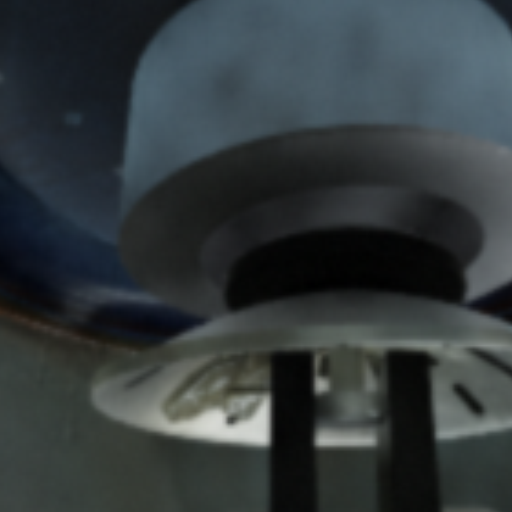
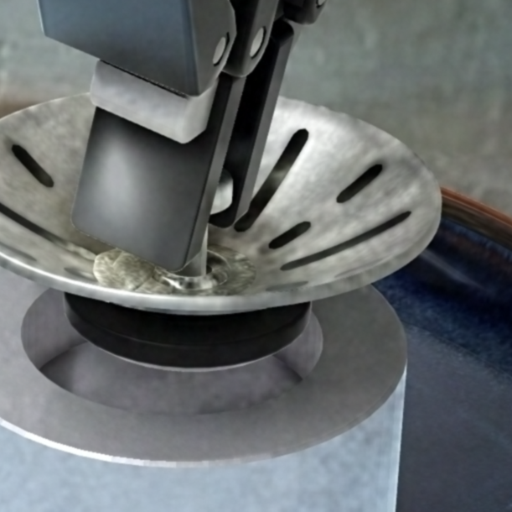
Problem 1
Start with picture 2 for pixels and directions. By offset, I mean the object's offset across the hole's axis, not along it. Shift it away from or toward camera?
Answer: Away
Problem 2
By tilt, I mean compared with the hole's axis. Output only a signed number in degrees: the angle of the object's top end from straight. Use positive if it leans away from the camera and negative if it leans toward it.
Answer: 3
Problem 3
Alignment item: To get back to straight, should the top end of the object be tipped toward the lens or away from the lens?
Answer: The top end should be tipped 3° toward the lens.
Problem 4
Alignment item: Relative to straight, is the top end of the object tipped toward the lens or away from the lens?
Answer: The top end is tipped 3° away from the lens.
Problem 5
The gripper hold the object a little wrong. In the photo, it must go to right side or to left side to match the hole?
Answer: Left side
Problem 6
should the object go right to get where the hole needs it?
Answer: no
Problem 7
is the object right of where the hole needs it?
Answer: yes
